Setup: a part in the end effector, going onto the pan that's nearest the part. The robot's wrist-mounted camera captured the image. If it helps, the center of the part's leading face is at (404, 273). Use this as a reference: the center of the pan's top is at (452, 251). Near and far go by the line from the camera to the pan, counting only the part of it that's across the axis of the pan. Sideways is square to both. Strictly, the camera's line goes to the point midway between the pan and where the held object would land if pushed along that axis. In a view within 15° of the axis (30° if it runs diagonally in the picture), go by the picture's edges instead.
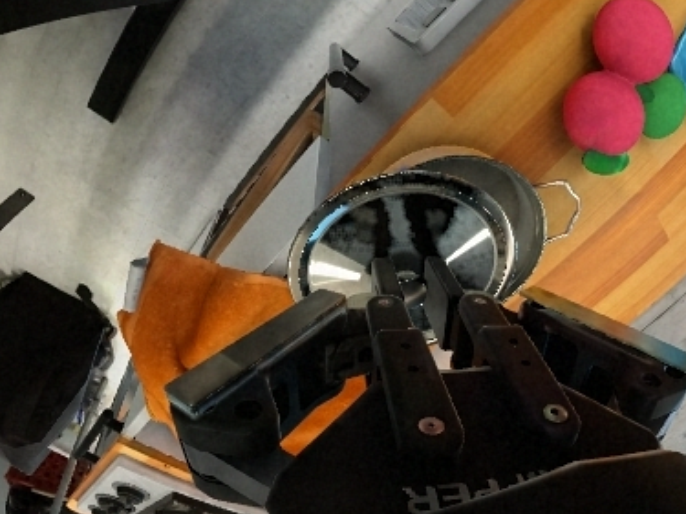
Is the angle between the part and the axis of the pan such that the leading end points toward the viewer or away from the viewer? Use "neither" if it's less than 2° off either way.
toward

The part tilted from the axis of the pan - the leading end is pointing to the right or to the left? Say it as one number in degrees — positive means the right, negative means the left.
1

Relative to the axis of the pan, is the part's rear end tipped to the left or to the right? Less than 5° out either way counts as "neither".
neither

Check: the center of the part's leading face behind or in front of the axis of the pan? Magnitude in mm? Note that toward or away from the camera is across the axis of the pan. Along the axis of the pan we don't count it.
in front, 14 mm

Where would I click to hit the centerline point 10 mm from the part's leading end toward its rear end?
(407, 289)

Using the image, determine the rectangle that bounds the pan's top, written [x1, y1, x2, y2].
[349, 155, 547, 325]

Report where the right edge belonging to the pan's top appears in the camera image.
(547, 220)

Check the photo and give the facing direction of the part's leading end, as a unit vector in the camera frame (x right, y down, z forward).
[-0.01, -0.61, 0.79]

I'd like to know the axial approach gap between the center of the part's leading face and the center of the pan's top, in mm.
22 mm

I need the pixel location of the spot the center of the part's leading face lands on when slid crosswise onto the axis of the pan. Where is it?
(464, 280)

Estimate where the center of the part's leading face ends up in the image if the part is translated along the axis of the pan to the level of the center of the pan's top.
(398, 244)
